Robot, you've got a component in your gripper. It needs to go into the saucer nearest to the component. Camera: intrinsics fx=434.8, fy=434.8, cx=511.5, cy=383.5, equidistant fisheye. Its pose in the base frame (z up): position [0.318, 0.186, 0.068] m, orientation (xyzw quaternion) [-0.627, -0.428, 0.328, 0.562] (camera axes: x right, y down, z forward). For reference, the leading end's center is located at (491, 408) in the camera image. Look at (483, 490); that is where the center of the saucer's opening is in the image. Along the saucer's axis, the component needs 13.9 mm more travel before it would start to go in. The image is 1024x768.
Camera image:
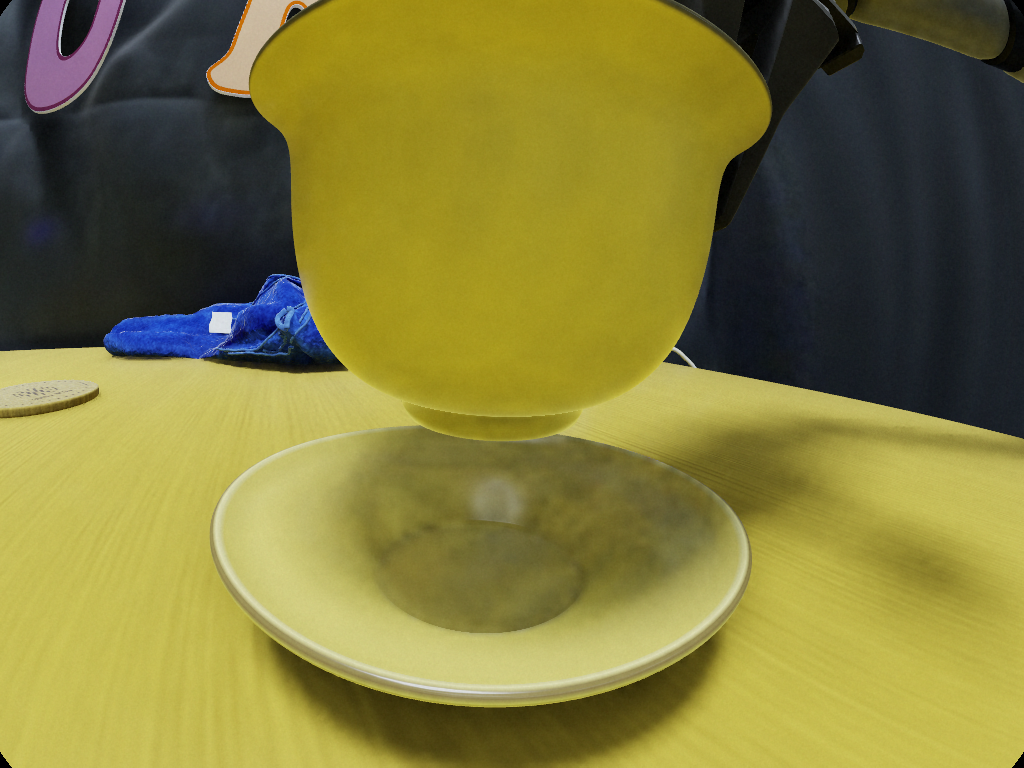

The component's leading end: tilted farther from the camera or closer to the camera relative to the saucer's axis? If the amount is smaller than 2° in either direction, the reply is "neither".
farther

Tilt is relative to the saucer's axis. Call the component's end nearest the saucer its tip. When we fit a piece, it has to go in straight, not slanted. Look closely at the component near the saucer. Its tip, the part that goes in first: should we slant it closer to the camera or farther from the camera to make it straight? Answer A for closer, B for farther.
A

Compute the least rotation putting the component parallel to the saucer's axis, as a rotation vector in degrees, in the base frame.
[-3, -6, 0]

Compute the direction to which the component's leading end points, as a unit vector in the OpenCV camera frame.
[-0.07, 0.96, 0.26]

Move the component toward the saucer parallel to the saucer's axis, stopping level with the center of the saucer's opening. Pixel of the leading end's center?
(487, 476)

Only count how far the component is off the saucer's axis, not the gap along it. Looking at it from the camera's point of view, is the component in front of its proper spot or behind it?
behind

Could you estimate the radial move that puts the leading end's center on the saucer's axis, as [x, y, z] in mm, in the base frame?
[6.7, -3.4, 0.0]

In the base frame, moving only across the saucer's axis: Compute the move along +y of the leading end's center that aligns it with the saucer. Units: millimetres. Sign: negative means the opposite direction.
-3.4

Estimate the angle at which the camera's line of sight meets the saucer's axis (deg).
67

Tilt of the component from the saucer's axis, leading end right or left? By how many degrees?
0°

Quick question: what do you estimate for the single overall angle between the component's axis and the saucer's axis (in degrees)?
6
